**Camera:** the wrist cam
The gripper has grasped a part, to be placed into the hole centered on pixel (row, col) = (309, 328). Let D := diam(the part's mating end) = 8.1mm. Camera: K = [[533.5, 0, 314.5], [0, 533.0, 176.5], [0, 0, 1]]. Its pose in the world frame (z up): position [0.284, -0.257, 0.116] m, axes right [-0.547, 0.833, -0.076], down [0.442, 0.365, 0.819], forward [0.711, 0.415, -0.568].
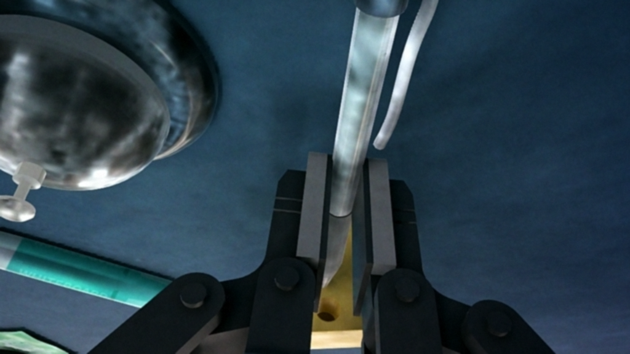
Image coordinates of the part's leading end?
[323, 284]

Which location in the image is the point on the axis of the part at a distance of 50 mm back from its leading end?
[337, 213]

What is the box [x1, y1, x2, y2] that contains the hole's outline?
[315, 297, 340, 321]

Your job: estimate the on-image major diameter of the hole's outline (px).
26 px

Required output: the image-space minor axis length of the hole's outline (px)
24 px

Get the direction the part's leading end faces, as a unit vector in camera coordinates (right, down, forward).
[-0.07, 0.59, 0.80]

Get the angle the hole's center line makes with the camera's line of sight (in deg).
21°

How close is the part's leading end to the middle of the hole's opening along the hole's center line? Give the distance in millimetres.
2.5 mm

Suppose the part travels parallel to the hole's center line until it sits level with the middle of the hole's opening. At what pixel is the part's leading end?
[322, 286]

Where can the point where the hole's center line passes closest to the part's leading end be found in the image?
[328, 306]

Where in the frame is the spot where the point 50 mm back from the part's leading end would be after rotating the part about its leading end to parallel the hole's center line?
[337, 218]

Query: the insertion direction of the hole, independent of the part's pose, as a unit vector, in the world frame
[0.87, 0.49, 0.00]

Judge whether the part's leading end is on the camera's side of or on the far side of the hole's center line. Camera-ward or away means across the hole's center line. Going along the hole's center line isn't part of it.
Far side

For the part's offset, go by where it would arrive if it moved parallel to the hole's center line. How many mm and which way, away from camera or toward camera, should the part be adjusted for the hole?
8.1 mm toward the camera.

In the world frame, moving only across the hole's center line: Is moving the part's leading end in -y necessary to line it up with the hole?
No

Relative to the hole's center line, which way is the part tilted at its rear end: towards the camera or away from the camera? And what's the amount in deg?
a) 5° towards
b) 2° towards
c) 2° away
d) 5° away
c

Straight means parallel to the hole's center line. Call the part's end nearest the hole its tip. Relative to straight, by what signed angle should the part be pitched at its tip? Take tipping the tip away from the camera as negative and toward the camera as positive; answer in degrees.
-2°

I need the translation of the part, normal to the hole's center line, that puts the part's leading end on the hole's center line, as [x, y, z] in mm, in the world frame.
[-1.3, 2.3, 8.6]

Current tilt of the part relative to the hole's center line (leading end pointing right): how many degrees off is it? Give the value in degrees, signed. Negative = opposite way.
0
